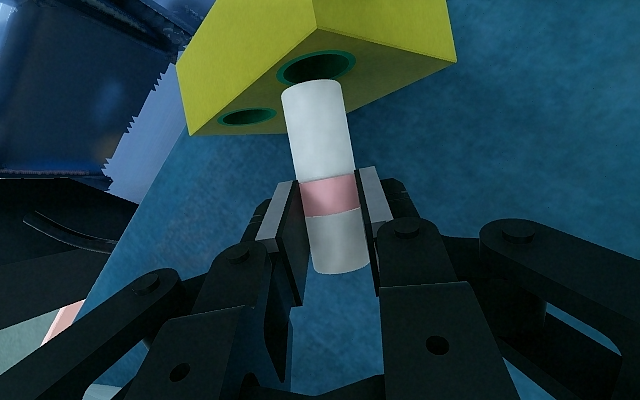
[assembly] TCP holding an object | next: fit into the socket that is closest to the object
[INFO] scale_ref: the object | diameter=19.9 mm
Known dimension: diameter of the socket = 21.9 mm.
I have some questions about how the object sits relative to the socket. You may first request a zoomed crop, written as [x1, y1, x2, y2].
[160, 0, 470, 310]
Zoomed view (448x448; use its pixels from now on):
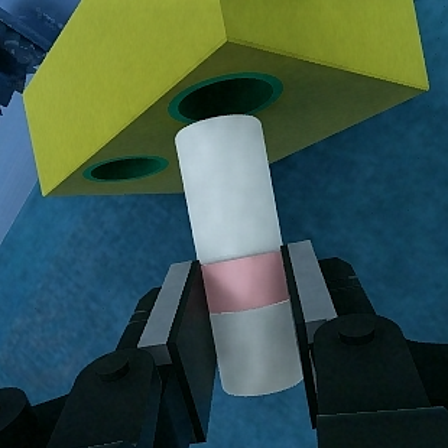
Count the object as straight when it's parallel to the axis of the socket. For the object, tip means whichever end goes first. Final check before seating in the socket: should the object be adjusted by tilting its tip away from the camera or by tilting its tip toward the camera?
It should be adjusted by tilting its tip 3° away from the camera.
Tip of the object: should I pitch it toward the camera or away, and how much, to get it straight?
Away, 3°
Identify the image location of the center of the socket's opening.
x=225, y=101
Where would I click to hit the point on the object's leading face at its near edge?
x=214, y=115
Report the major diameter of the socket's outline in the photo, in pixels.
97
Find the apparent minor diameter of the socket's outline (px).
38
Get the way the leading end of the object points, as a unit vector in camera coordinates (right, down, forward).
[-0.18, -0.98, -0.06]
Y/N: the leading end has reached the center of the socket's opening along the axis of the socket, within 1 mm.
No
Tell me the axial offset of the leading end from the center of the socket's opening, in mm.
5.7
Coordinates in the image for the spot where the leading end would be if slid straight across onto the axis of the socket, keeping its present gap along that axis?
x=230, y=126
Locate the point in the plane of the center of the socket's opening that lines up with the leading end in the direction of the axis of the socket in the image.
x=212, y=104
